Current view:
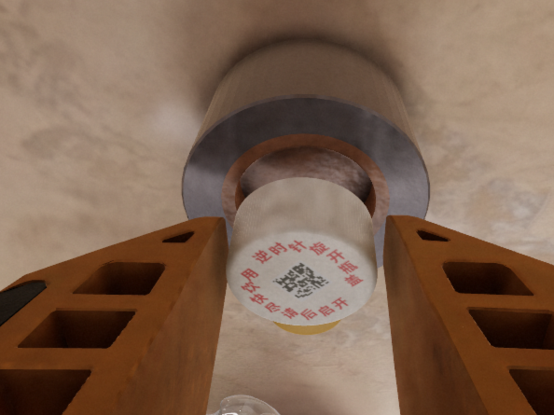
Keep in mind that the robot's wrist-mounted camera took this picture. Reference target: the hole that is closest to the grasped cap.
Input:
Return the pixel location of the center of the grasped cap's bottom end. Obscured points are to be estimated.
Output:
(303, 229)
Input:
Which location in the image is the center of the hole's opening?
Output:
(305, 203)
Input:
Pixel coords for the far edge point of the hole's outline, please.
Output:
(303, 253)
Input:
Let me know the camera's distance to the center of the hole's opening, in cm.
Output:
11.0 cm
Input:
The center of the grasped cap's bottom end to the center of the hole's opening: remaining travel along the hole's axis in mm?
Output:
9.7 mm
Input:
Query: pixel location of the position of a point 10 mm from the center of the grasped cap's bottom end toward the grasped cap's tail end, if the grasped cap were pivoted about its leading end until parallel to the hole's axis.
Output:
(302, 268)
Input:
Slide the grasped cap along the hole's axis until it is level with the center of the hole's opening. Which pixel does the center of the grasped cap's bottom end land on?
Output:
(304, 198)
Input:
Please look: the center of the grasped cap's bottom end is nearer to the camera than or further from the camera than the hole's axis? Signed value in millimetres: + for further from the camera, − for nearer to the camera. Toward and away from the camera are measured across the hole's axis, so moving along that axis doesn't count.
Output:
-1.6
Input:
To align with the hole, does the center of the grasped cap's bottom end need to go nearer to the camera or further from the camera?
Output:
further
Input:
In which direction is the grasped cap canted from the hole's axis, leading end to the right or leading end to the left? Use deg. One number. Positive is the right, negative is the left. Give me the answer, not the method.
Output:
0
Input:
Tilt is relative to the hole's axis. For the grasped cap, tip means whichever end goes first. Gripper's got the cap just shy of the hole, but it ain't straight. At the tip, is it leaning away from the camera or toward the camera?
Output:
Toward
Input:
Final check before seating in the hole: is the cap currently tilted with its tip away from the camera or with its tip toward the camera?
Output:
It is tilted with its tip 2° toward the camera.
